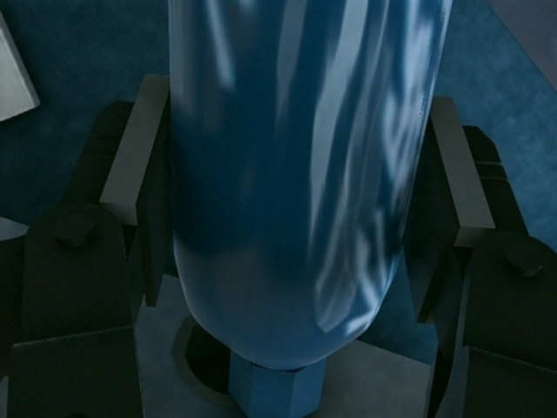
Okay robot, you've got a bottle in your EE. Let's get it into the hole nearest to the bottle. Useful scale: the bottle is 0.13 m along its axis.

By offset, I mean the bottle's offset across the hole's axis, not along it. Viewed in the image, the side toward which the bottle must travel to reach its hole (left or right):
Left

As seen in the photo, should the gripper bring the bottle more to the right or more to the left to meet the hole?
It should bring it more to the left.

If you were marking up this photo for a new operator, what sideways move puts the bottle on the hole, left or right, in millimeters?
Left, 12.0 mm

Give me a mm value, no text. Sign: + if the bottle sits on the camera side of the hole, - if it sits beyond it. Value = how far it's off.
5.6

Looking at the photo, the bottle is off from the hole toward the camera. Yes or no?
Yes

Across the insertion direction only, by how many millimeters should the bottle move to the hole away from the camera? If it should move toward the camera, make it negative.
+5.6 mm

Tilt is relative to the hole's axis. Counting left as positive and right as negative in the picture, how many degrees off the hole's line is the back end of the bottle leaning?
14°

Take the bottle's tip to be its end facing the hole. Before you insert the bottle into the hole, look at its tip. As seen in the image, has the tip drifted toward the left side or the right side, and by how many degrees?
The right side, 14 degrees
